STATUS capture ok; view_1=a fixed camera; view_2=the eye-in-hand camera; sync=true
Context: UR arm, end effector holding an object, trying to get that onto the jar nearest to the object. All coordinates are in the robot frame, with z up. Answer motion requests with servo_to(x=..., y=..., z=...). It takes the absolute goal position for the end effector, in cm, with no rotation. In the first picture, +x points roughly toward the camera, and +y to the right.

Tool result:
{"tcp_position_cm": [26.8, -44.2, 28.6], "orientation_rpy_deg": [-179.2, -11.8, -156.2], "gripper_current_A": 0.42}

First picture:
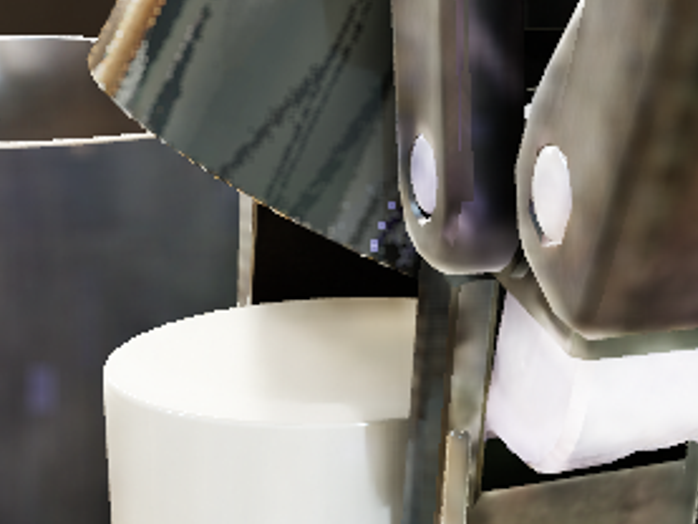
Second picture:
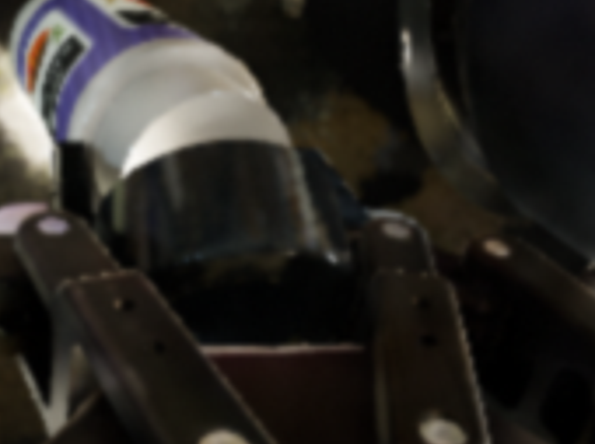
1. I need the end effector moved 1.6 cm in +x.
servo_to(x=28.4, y=-44.2, z=28.6)
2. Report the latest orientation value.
[-179.2, -11.8, -156.2]
